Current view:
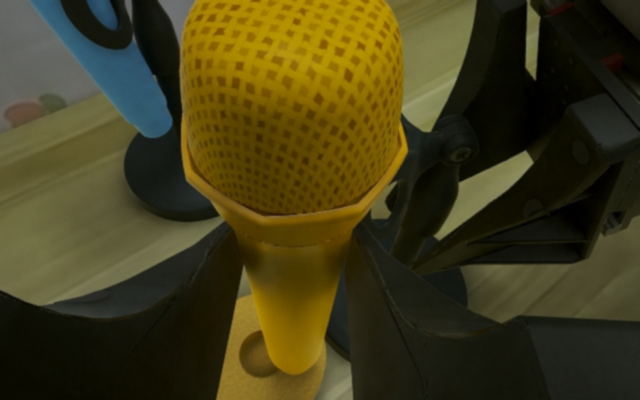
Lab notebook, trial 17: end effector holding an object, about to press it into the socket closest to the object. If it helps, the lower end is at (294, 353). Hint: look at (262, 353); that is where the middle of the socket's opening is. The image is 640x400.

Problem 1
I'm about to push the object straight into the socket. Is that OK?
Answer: Not yet. Shift the object 20.1 mm to the left and 2.8 mm toward the top of the picture. Then slide it straight in.

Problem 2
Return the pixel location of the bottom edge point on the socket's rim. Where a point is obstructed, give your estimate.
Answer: (260, 377)

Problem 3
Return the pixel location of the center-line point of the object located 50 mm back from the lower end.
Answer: (294, 328)

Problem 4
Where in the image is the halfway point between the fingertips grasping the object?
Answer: (295, 210)

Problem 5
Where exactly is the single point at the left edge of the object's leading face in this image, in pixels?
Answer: (274, 353)

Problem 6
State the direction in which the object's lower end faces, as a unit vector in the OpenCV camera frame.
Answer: [-0.05, 0.54, 0.84]

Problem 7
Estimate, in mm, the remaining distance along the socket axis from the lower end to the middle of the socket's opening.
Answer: Can't tell exactly when looking along the axis: probably 0 to 20 mm. A side view would help.

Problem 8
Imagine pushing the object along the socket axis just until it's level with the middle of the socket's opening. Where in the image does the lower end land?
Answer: (294, 358)
